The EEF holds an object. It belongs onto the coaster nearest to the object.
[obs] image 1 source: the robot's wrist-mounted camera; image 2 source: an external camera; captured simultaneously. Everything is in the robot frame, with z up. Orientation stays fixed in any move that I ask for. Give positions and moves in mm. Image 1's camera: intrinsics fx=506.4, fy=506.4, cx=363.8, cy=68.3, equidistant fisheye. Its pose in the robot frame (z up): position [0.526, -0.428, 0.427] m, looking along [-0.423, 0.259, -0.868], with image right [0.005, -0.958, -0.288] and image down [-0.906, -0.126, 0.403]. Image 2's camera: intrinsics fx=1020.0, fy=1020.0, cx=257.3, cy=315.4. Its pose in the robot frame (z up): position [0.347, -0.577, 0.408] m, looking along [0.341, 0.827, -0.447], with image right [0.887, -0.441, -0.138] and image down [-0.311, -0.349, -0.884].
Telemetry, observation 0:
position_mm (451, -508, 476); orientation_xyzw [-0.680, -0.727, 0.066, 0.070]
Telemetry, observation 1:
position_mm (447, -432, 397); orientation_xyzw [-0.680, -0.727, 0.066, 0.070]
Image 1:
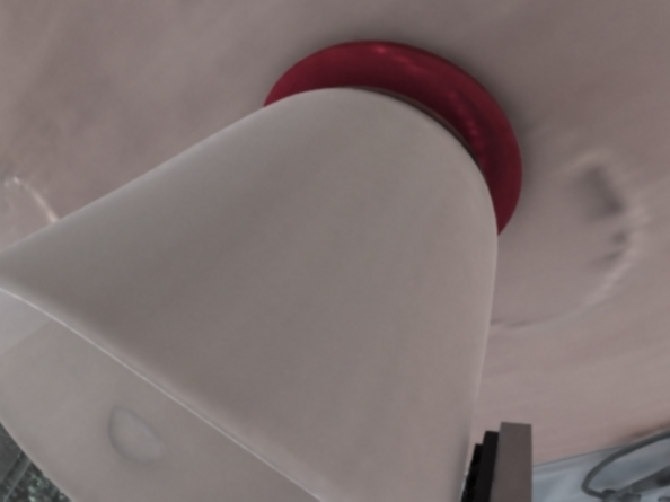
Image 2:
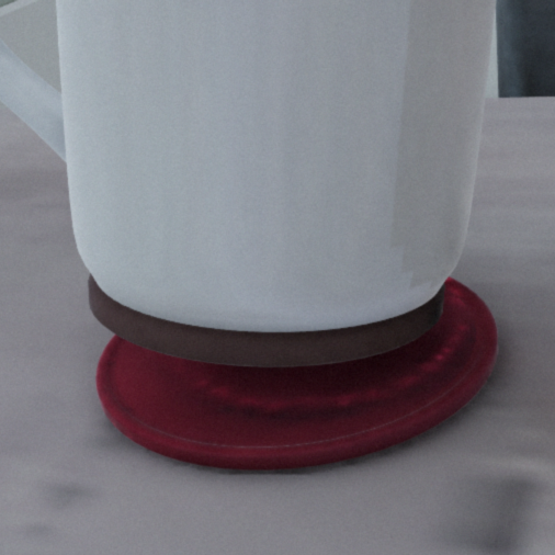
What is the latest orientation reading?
[-0.680, -0.727, 0.066, 0.070]
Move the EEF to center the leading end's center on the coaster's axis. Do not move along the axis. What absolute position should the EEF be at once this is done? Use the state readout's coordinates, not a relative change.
(451, -434, 397)
